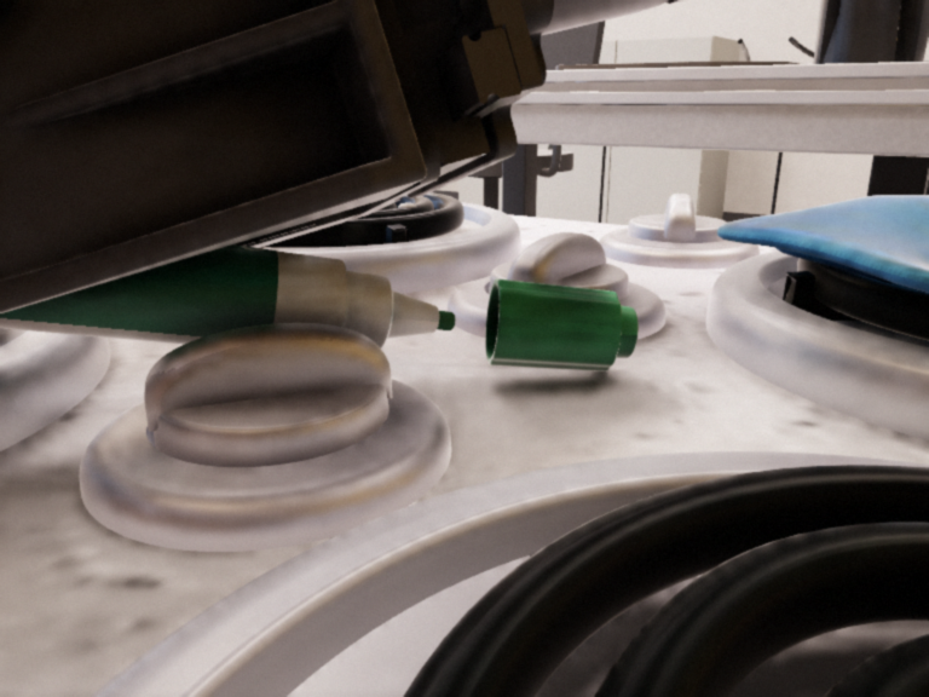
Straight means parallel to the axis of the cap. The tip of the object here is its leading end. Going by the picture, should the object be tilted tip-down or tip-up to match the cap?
tip-up
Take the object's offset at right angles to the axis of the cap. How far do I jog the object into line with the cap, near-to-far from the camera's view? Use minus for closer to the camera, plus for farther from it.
+3.1 mm
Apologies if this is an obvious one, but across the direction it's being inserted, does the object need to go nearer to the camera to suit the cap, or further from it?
further
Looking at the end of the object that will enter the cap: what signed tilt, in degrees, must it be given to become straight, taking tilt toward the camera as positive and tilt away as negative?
14°
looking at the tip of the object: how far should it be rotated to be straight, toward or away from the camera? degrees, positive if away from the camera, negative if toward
-14°
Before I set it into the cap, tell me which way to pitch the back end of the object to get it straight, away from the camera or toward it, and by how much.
Away from the camera by 14°
